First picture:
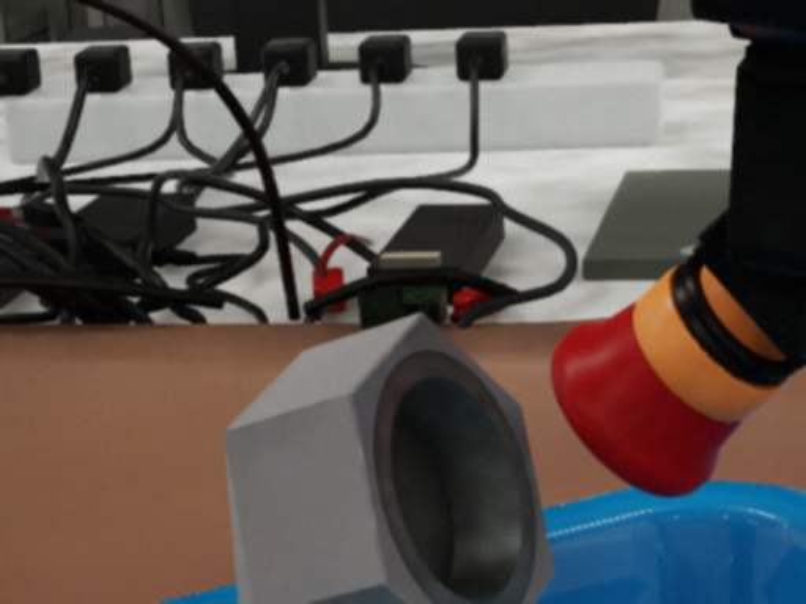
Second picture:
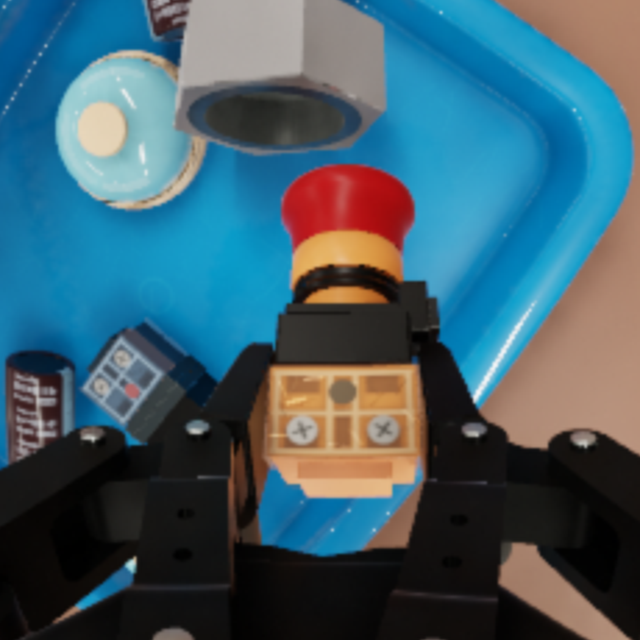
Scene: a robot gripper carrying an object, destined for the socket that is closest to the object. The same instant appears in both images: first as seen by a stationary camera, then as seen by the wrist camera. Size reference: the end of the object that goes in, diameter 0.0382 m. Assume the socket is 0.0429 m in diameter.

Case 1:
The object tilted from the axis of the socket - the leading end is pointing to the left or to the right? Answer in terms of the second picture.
Right
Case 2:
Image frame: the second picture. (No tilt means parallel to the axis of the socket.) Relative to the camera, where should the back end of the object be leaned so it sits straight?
Away from the camera
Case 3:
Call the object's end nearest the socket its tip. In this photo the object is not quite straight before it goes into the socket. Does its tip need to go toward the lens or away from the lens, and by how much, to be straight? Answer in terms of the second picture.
Toward the lens, 22°
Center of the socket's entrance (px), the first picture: [458, 487]
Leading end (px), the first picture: [619, 421]
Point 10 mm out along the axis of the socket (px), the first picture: [503, 475]
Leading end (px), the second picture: [348, 200]
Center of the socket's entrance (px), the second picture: [274, 121]
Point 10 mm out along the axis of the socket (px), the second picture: [273, 152]
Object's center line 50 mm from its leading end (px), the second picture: [346, 360]
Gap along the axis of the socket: 25.0 mm
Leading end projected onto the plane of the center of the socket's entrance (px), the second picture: [347, 120]
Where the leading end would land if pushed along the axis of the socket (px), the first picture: [509, 452]
